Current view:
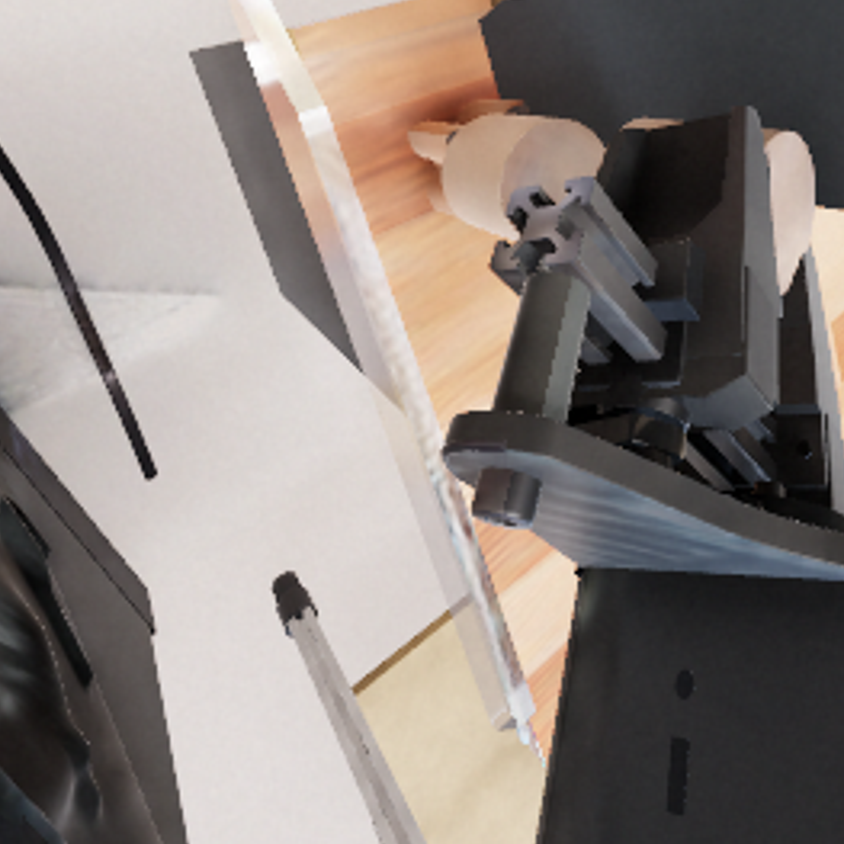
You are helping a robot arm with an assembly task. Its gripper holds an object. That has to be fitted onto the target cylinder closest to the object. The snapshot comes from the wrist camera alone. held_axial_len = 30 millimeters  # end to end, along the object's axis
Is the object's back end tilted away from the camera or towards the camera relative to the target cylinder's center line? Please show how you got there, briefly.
If it were straight, the object would be seen about 40° from end-on
It's seen about 55° from end-on
Its back end leans 55 - 40 = 15° away from the camera, so its leading end points towards the camera
Answer: away
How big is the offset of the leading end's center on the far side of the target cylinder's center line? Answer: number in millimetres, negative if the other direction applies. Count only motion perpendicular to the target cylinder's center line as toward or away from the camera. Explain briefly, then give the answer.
Leading end at (639, 192), target cylinder at (559, 184)
Gap along the axis ≈ 27.5 mm
Pushed straight on, it lands at (561, 177)
Its miss has a component of 0.7 px away from the camera
Scale that way ≈ 3.77 px/mm
Offset = 0.7 / 3.77 = 0.2 mm
Answer: +0.2
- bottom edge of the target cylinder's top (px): (545, 250)
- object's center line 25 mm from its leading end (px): (755, 211)
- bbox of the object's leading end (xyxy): [591, 118, 679, 266]
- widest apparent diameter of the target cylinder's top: 133 px
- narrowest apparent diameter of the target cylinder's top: 110 px
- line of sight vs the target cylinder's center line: 33°
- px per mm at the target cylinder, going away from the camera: 3.8
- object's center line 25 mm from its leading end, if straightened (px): (733, 210)
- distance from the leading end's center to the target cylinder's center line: 1.8 mm
